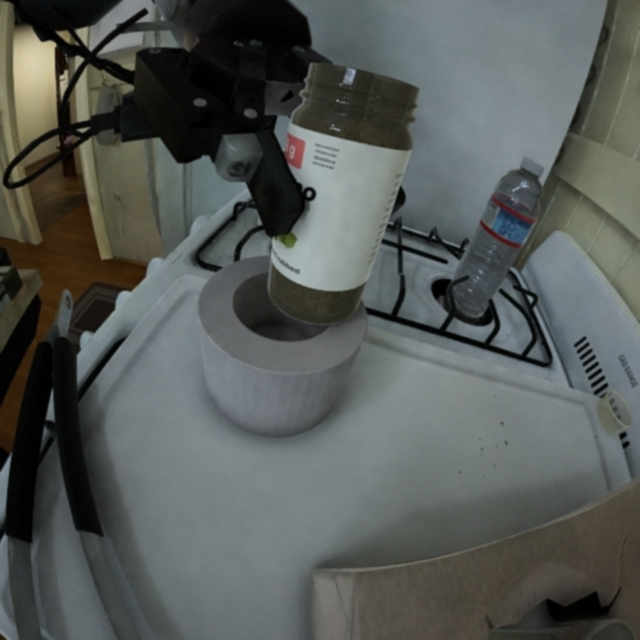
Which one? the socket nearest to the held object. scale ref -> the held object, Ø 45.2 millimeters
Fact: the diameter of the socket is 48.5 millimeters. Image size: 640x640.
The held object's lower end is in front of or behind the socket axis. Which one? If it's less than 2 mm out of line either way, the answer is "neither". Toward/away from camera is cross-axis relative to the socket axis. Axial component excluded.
Behind
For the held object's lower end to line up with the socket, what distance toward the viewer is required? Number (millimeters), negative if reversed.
8.4
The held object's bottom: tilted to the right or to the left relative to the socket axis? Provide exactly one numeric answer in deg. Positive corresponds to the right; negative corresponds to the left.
0
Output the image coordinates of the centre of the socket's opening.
(284, 302)
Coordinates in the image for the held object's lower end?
(313, 294)
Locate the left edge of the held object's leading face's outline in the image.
(269, 285)
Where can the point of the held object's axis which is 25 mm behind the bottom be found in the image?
(323, 250)
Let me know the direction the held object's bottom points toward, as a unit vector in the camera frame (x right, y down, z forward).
[-0.19, 0.71, 0.68]
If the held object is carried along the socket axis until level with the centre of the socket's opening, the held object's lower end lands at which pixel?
(312, 296)
